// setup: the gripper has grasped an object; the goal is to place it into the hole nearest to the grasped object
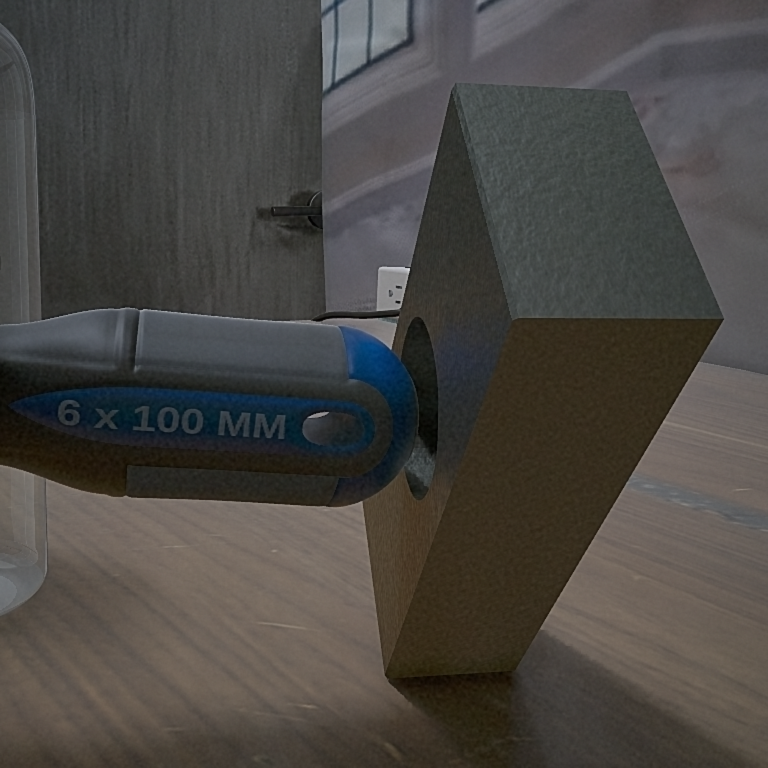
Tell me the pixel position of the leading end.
x=412, y=421

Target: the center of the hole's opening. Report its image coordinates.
x=416, y=408

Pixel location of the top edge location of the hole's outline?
x=415, y=317

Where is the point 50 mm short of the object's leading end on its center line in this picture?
x=145, y=404

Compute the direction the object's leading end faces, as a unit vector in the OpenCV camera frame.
[0.97, 0.07, 0.23]

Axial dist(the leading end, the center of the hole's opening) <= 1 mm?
yes

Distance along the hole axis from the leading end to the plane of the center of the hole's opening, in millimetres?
0.6 mm

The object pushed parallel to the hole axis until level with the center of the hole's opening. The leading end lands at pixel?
x=415, y=421

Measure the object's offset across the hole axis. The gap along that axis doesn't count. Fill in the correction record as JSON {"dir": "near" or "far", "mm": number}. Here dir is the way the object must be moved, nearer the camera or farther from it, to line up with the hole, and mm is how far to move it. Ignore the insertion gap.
{"dir": "near", "mm": 1.4}

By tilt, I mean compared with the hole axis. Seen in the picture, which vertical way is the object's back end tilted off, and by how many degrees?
Up, 4°

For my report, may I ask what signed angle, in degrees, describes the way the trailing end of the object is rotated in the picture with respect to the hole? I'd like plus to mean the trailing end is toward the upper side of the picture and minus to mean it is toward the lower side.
+4°

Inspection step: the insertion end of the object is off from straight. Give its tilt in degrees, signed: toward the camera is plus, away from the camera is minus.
-3°

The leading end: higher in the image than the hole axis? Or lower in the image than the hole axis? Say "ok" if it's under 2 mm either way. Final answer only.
lower

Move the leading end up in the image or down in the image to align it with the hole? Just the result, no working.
up
